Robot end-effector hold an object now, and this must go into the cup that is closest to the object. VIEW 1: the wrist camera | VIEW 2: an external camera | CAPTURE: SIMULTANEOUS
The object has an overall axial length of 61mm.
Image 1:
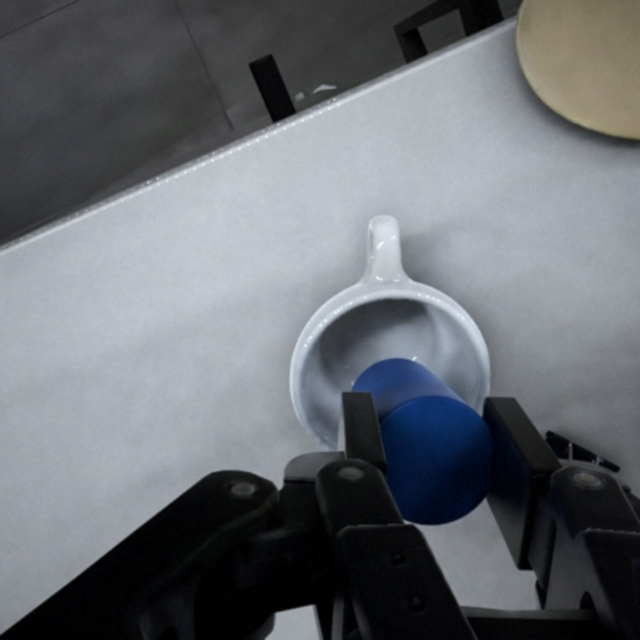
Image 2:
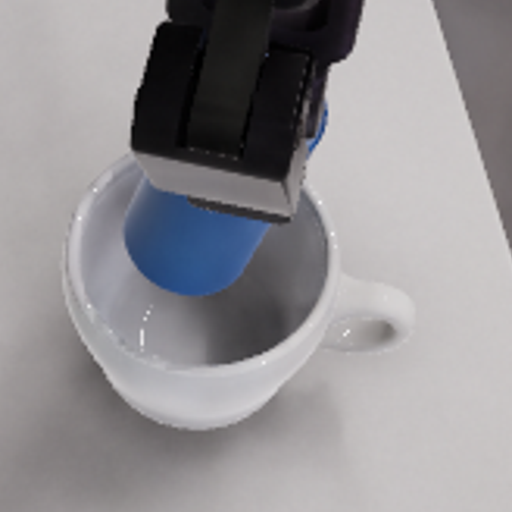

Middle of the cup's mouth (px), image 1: (392, 386)
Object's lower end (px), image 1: (396, 405)
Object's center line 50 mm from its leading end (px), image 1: (424, 448)
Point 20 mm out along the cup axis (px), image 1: (402, 413)
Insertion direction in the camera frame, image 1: [-0.04, -0.30, 0.95]
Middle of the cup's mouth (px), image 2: (202, 252)
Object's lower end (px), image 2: (186, 237)
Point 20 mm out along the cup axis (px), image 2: (206, 207)
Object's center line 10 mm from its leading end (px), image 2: (197, 216)
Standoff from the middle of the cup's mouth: 6 mm
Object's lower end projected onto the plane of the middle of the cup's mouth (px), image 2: (185, 250)
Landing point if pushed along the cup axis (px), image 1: (393, 397)
